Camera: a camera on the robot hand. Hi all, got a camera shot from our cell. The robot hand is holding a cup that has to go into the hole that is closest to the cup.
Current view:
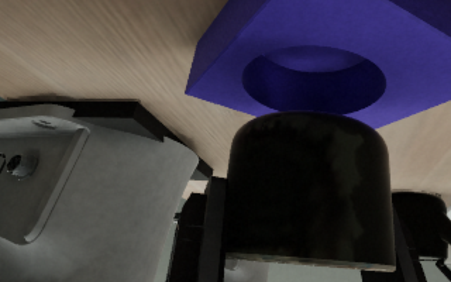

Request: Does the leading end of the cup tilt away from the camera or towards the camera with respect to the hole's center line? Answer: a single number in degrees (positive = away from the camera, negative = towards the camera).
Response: -2

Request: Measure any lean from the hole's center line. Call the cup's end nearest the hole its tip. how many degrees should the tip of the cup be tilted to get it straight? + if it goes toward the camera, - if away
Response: -2°

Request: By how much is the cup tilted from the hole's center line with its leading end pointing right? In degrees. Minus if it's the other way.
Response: 0

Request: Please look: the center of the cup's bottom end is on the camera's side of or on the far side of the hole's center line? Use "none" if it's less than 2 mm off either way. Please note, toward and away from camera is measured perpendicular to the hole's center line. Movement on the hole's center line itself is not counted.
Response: Camera's side

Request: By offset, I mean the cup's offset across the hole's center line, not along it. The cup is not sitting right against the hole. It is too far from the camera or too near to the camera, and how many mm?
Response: Too near to the camera, by 4 mm.
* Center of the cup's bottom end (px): [309, 134]
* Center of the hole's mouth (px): [312, 87]
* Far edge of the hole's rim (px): [311, 116]
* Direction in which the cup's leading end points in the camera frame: [0.07, -0.87, 0.48]
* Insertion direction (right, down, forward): [0.07, -0.86, 0.51]
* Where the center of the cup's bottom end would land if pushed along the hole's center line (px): [311, 82]
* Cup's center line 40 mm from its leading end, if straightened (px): [304, 251]
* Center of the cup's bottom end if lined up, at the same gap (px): [310, 138]
